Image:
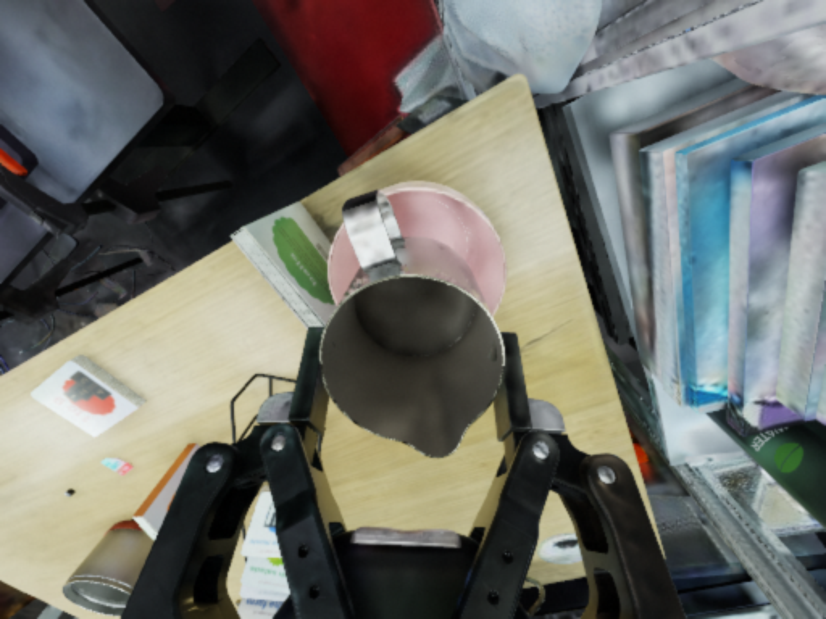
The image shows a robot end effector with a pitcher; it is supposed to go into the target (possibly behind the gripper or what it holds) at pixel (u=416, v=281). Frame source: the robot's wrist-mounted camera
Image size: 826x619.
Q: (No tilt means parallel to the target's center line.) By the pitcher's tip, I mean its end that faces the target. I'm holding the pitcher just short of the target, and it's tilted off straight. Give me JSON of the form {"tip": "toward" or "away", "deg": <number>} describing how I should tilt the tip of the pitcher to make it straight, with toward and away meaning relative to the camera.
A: {"tip": "toward", "deg": 9}

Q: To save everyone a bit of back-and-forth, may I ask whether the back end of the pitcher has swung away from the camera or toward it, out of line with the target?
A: Toward

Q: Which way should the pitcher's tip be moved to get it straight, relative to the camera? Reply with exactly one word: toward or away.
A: toward
